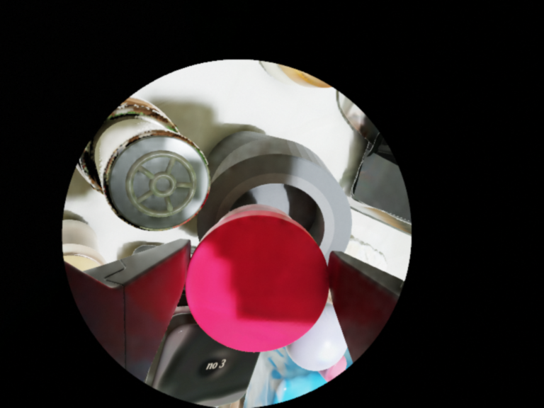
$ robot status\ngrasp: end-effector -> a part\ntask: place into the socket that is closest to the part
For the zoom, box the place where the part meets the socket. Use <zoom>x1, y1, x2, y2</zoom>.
<zoom>60, 110, 310, 360</zoom>
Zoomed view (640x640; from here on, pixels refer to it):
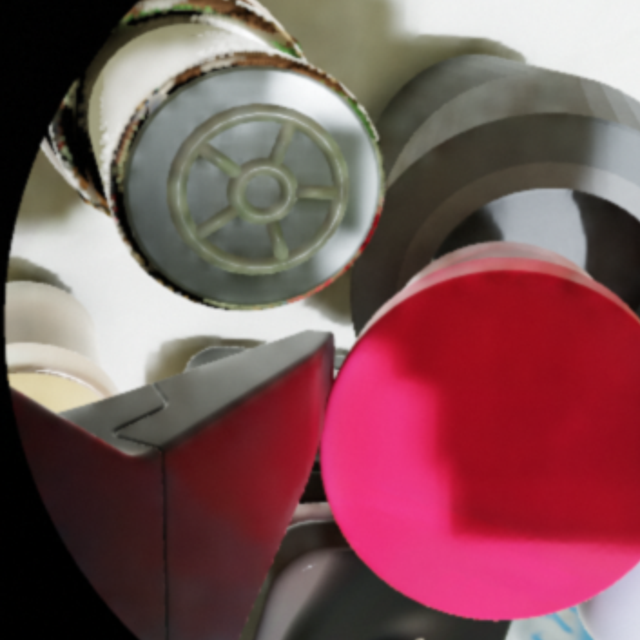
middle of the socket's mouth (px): (549, 309)
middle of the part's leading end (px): (502, 360)
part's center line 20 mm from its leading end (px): (504, 396)
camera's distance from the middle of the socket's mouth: 16.7 cm
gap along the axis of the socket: 9.7 mm
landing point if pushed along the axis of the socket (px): (503, 337)
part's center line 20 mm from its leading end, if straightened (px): (500, 419)
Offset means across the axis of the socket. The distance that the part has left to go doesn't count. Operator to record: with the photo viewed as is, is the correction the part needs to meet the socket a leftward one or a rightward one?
Rightward
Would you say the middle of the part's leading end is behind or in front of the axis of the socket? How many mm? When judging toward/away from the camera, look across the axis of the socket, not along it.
6.3 mm behind
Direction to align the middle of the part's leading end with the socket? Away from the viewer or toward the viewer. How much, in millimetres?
6.3 mm toward
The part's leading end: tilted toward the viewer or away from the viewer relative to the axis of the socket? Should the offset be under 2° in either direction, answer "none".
away
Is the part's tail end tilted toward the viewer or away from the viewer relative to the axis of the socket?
toward
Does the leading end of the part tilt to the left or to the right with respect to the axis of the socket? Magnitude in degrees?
2° left
